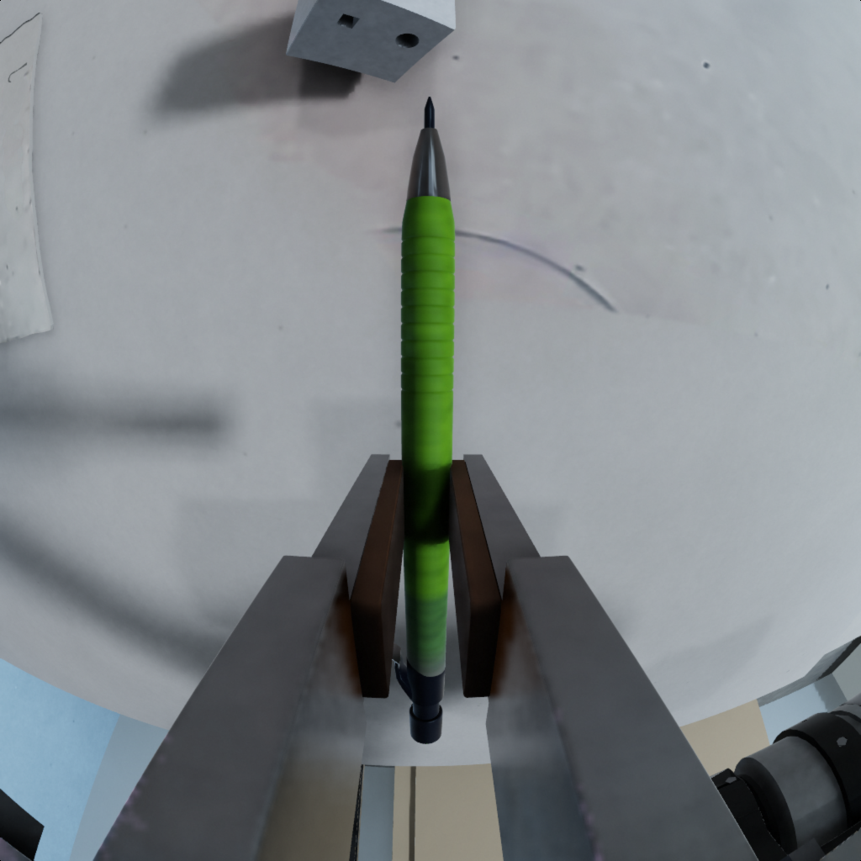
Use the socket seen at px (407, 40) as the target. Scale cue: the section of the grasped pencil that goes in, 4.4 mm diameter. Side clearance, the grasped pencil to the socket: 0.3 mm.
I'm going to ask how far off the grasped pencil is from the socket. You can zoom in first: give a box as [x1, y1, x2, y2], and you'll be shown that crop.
[320, 0, 550, 230]
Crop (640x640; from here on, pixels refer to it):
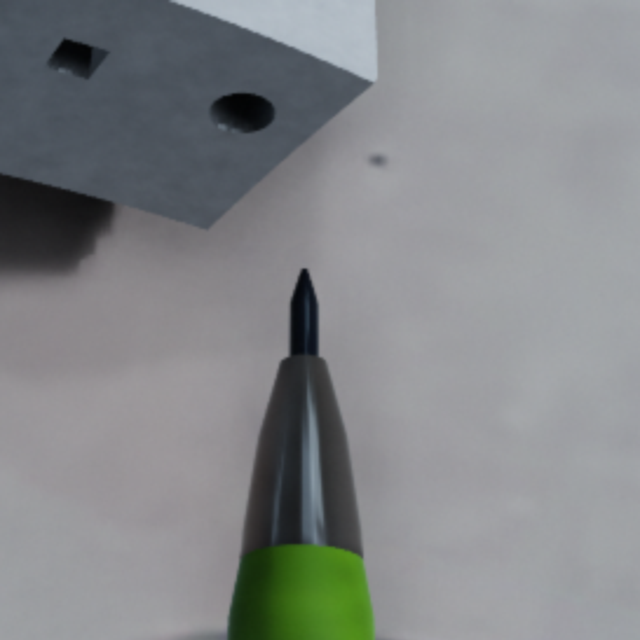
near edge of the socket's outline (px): (241, 92)
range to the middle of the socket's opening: 10.2 cm
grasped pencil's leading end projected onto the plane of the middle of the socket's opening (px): (306, 98)
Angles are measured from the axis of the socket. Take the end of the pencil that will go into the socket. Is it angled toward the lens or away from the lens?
Toward the lens
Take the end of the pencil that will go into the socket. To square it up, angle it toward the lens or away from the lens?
Away from the lens
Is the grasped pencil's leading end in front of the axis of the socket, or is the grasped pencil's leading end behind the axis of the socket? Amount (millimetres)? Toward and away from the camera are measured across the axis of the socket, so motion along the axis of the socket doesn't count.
in front, 1.9 mm
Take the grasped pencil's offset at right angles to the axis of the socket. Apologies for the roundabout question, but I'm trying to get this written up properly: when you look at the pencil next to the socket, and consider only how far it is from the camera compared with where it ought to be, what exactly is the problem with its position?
It's too close to the camera
